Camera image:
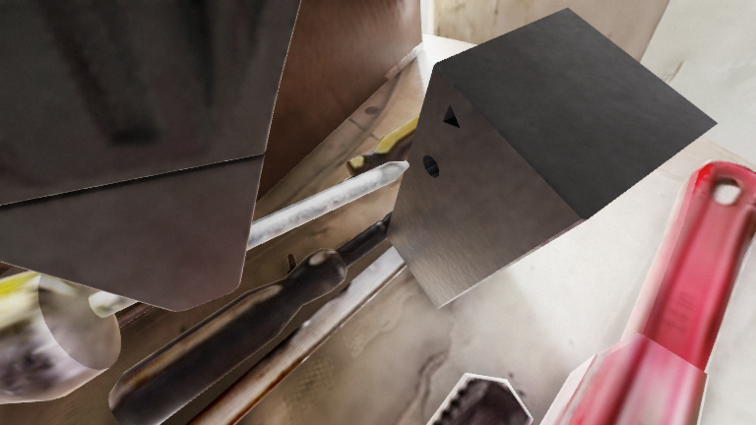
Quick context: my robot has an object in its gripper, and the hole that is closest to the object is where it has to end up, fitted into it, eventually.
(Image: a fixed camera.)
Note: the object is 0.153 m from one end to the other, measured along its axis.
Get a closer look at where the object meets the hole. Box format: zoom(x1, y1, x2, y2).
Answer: zoom(320, 70, 470, 220)
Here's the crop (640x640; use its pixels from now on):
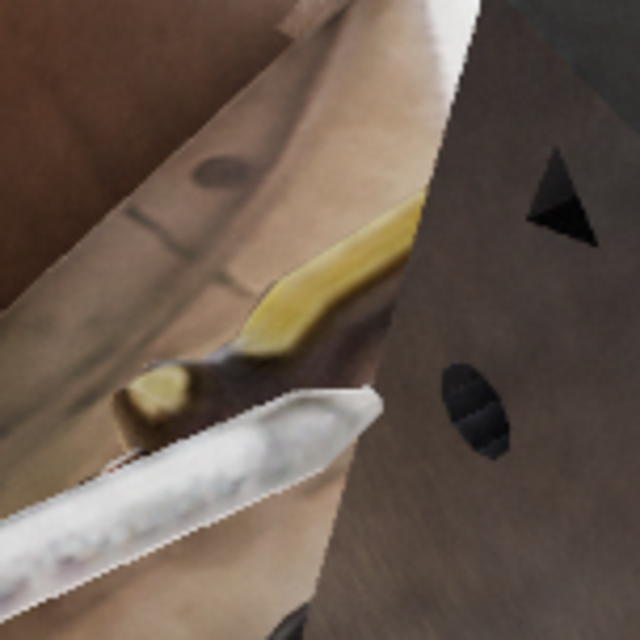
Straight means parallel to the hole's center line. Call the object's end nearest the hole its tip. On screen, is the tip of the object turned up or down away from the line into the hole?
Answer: down
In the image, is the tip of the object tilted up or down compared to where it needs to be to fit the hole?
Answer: down
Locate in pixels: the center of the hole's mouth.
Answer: [474, 410]
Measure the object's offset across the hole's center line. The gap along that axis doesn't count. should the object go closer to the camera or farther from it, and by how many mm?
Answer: farther from the camera, 3.3 mm
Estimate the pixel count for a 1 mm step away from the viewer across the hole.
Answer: 8.4
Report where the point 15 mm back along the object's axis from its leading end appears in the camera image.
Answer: [137, 504]
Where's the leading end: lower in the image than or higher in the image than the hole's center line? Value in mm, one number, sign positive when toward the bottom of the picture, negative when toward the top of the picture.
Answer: -3.1
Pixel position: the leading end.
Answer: [374, 401]
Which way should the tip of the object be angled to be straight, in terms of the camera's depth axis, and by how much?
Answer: Toward the camera, 3°
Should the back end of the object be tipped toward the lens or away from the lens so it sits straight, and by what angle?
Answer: Away from the lens, 3°
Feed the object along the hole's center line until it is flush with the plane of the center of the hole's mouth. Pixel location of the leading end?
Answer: [475, 349]
